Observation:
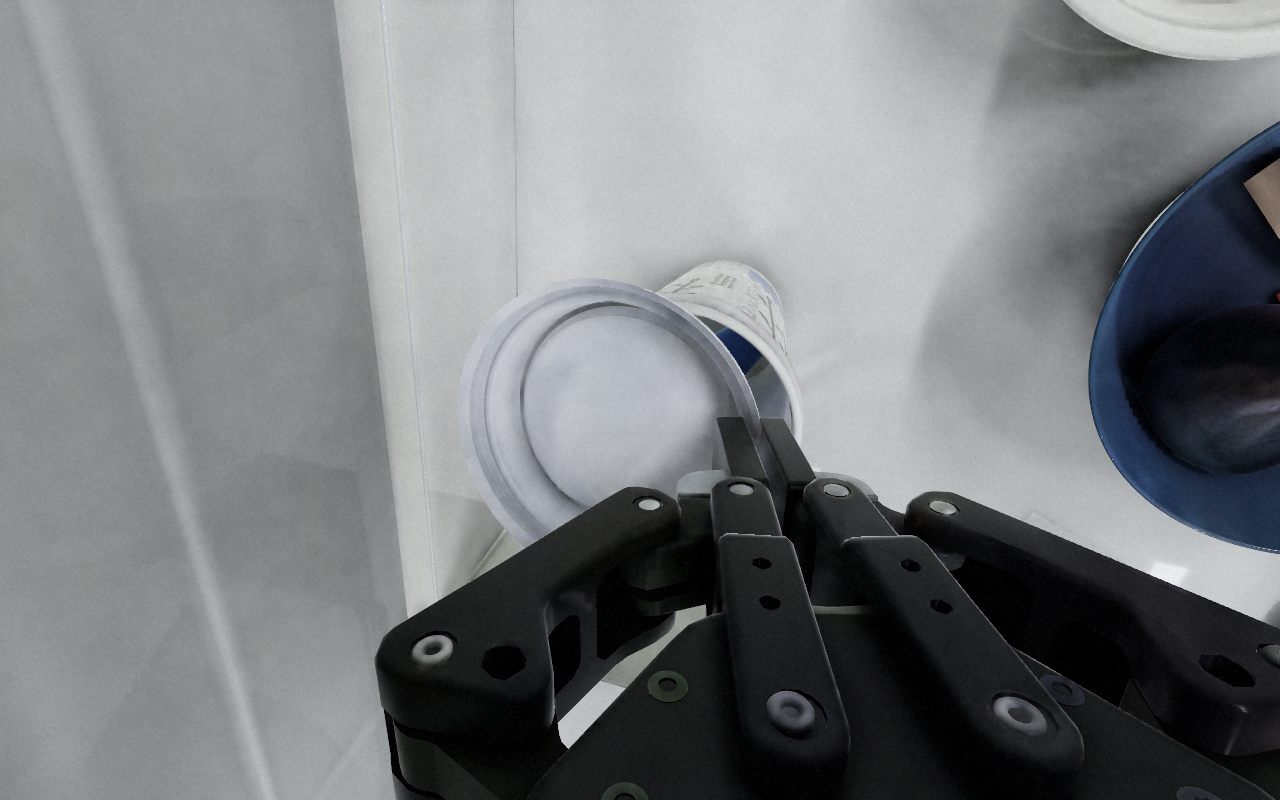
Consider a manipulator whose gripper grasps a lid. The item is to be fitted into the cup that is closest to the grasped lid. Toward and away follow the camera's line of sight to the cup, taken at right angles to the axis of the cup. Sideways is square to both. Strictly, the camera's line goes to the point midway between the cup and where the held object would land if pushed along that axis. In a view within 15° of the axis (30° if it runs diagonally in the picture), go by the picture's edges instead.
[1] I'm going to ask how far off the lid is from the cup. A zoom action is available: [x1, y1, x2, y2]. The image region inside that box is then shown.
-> [290, 0, 930, 640]
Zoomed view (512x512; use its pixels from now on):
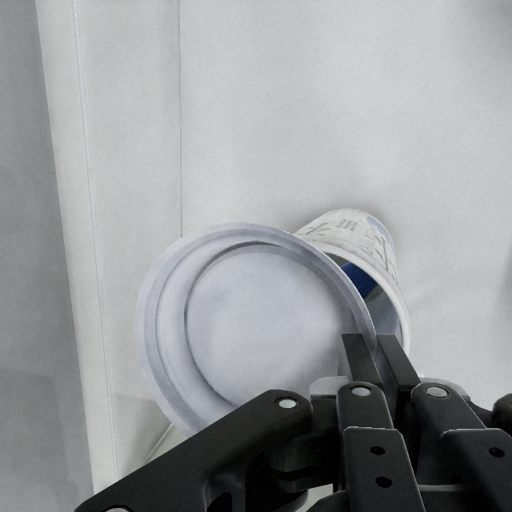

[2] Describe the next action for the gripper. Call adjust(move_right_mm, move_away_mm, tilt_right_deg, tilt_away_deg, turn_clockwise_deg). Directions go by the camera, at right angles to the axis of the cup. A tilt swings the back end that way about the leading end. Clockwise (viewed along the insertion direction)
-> adjust(14.5, 13.1, 7, 4, 0)

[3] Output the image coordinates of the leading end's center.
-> (268, 336)

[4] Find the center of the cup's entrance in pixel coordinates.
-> (307, 337)

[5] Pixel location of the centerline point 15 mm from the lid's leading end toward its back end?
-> (252, 350)

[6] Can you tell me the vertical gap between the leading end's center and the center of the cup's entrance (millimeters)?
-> 37

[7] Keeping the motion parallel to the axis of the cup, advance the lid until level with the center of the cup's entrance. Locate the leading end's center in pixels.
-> (291, 299)

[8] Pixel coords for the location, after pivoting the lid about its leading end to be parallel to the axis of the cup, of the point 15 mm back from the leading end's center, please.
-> (256, 355)

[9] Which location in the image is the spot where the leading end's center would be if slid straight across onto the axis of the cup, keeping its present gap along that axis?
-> (287, 379)
